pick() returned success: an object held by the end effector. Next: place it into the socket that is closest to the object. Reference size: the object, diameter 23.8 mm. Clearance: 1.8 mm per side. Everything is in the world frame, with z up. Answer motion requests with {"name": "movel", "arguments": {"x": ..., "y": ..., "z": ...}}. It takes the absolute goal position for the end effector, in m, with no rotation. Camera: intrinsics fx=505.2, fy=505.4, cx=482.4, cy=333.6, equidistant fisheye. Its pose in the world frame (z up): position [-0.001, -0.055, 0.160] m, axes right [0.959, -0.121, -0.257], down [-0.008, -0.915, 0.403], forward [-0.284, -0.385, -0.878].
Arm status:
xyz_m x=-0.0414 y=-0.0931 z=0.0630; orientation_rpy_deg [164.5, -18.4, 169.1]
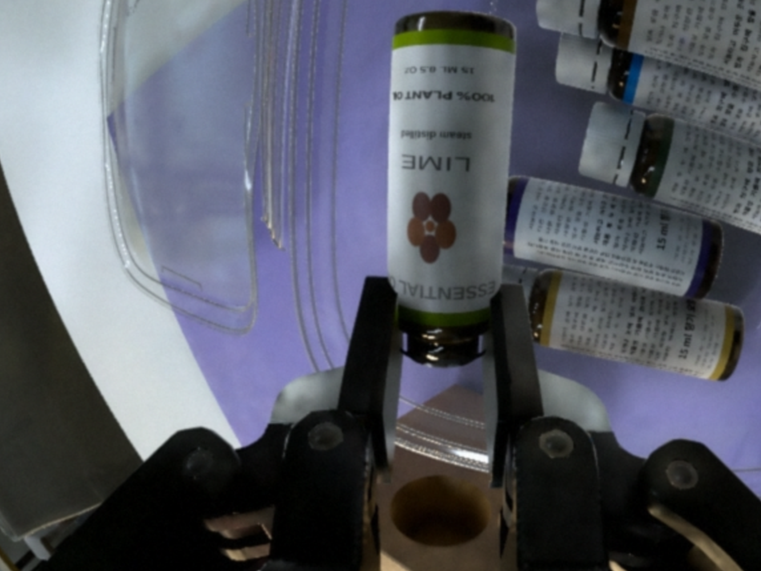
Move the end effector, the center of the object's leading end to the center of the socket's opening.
{"name": "movel", "arguments": {"x": -0.0493, "y": -0.1394, "z": 0.0650}}
